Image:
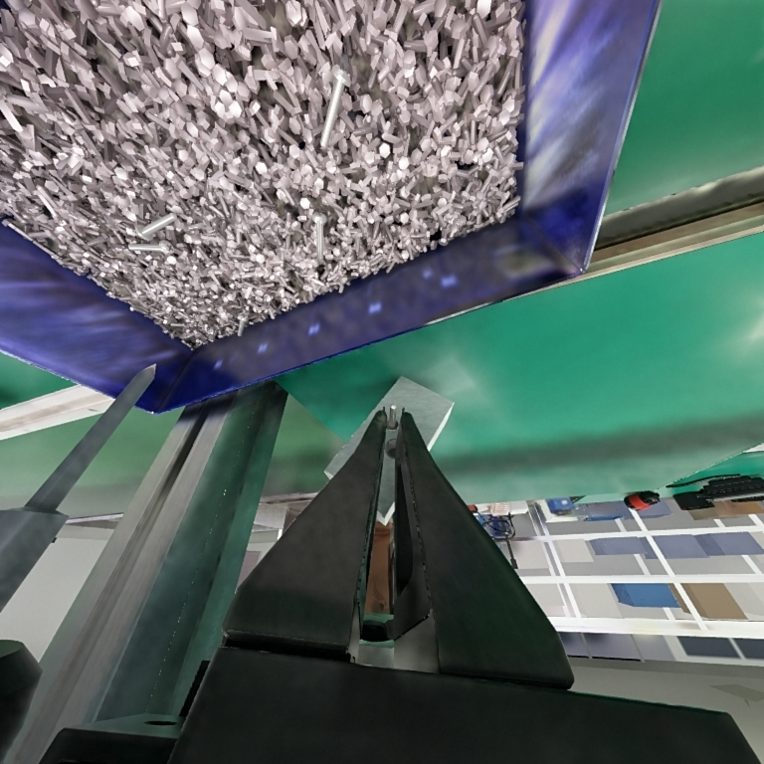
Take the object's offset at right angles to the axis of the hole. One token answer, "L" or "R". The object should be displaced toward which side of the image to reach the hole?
R
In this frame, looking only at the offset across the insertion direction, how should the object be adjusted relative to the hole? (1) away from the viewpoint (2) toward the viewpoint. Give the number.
2
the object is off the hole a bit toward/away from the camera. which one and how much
away, 1.9 mm
